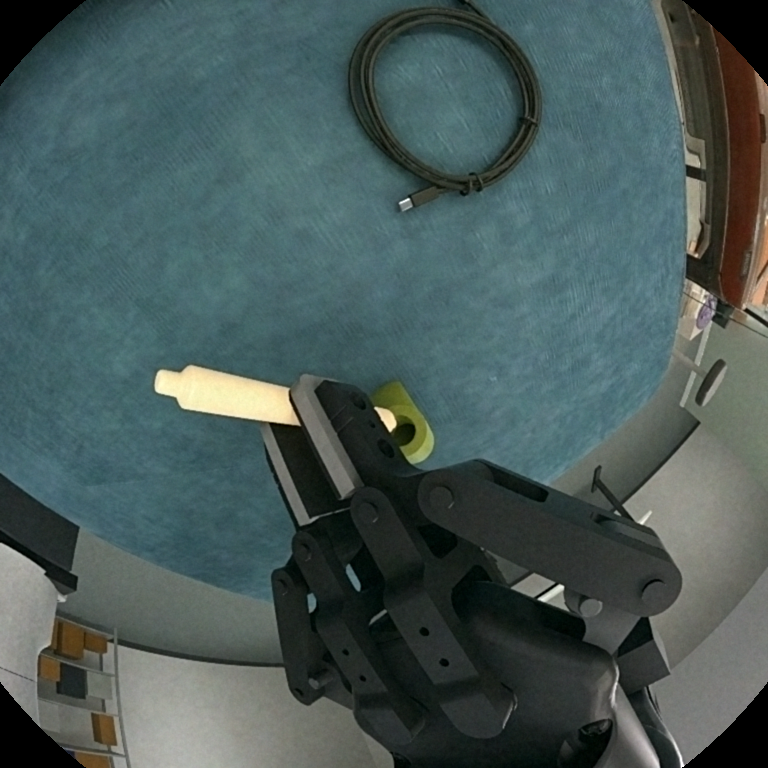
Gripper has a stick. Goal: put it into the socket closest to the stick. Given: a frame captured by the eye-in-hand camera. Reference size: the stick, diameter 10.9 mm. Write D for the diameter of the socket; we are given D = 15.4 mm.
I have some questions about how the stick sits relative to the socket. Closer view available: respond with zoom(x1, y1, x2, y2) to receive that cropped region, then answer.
zoom(340, 370, 440, 470)
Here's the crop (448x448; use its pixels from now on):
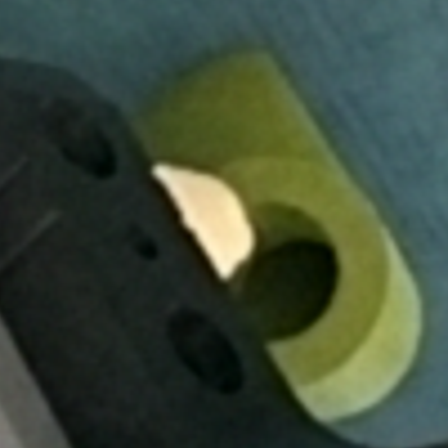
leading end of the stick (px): (237, 239)
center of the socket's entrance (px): (268, 272)
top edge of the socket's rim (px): (267, 202)
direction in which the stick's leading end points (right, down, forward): [0.58, 0.18, 0.79]
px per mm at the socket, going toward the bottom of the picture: 9.1
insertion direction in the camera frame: [0.23, 0.30, 0.93]
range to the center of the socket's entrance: 16.3 cm
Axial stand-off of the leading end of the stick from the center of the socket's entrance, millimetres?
Can't tell exactly from nearly end-on: probably 7 to 24 mm. A side view would settle it.
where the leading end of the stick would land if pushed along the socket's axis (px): (268, 269)
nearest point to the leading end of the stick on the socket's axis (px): (237, 242)
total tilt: 23°
